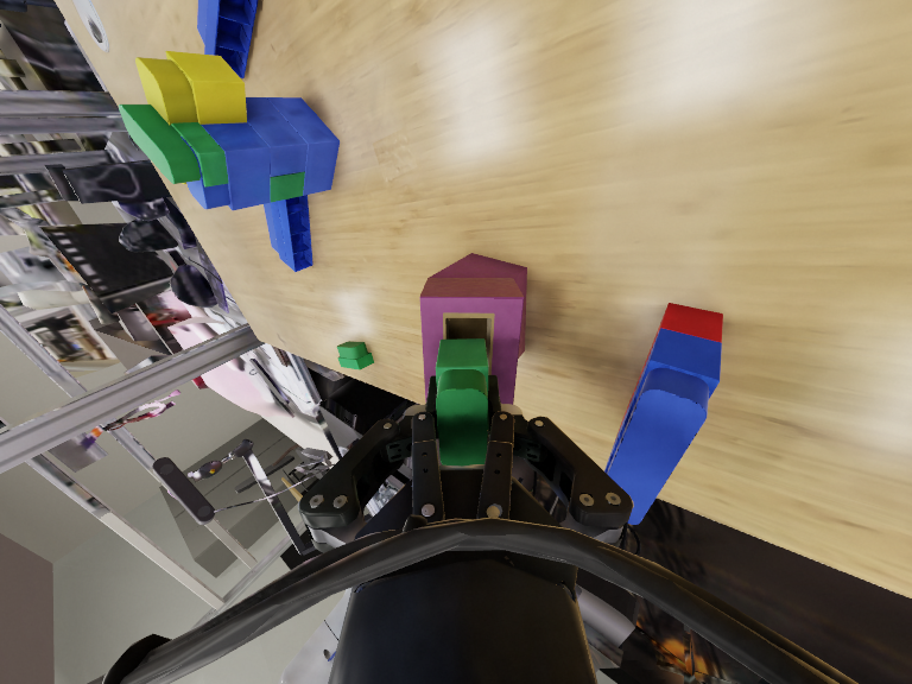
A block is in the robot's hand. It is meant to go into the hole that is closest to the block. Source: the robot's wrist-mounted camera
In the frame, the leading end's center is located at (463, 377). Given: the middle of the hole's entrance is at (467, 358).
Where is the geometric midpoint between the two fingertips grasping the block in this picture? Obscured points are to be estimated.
(462, 388)
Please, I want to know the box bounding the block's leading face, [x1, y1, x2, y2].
[440, 338, 485, 411]
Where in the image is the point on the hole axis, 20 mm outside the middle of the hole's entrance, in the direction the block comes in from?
(468, 372)
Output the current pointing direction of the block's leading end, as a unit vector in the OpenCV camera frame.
[0.03, -0.44, 0.90]
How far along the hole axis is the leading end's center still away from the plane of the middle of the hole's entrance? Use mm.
7.4 mm
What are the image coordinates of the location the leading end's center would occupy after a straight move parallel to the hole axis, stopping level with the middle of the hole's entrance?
(463, 372)
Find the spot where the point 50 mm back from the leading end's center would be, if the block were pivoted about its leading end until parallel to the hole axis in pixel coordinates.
(463, 423)
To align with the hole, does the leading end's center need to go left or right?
Right
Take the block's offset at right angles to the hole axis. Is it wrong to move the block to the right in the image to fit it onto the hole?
No
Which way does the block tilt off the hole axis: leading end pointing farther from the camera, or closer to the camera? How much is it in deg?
0°
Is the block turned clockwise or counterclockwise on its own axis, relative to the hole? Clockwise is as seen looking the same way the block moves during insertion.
Counterclockwise
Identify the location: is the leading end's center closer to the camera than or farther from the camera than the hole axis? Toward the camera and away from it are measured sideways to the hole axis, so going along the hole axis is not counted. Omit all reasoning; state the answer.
Farther
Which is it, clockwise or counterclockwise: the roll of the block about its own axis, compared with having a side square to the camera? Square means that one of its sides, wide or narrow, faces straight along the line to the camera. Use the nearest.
Counterclockwise
